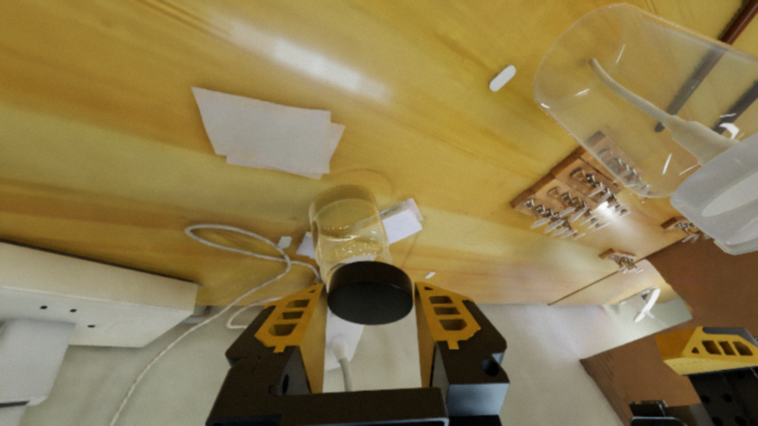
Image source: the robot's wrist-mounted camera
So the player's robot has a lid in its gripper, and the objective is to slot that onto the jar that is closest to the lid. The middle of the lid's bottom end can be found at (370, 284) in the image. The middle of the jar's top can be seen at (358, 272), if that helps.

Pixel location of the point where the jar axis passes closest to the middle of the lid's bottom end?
(362, 289)
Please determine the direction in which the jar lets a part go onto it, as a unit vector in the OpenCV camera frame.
[-0.25, -0.76, 0.60]
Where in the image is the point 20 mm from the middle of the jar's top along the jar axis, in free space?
(365, 302)
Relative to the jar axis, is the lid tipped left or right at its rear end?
left
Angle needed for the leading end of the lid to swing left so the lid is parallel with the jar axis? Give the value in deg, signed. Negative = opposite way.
15
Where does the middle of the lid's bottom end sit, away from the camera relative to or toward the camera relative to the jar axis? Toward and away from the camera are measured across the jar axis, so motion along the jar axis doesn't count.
toward
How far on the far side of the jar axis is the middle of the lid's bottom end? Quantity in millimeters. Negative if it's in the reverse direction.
-3.3
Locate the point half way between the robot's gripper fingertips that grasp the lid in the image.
(370, 291)
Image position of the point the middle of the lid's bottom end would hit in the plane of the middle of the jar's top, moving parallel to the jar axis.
(366, 267)
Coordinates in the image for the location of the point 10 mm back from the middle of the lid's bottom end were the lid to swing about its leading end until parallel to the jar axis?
(375, 300)
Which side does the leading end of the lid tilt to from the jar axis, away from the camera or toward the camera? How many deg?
away, 9 degrees
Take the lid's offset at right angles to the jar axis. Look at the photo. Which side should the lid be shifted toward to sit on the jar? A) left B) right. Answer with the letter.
A
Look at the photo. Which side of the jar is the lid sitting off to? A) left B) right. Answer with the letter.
B
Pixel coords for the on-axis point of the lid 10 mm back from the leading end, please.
(370, 300)
